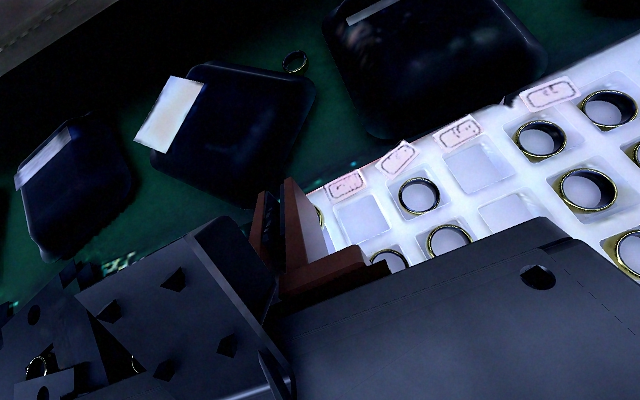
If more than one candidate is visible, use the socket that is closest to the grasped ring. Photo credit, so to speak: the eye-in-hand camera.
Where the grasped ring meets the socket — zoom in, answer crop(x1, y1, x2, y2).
crop(220, 140, 390, 310)
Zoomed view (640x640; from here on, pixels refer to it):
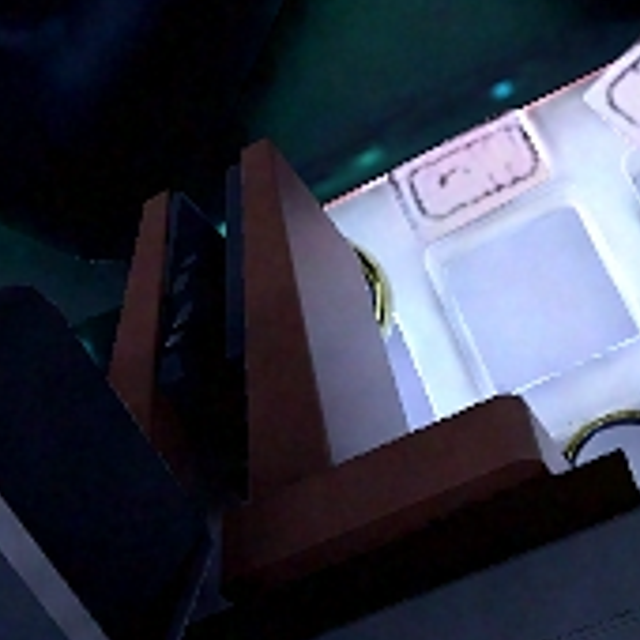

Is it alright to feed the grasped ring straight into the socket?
No. Tilt the grasped ring's rear end 9° toward the top of the picture and 4° to the far side, pivoting on its leading end. Move the grasped ring 10.7 mm toward the bottom of the picture and 4.3 mm to the near side. Then slide it straight in.
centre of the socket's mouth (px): (334, 380)
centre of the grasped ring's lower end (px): (327, 306)
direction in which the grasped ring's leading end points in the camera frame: [0.27, 0.09, 0.96]
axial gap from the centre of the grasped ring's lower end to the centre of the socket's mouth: 4.8 mm
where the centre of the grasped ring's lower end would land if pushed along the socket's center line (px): (336, 311)
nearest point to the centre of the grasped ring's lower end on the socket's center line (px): (325, 377)
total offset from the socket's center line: 11.5 mm
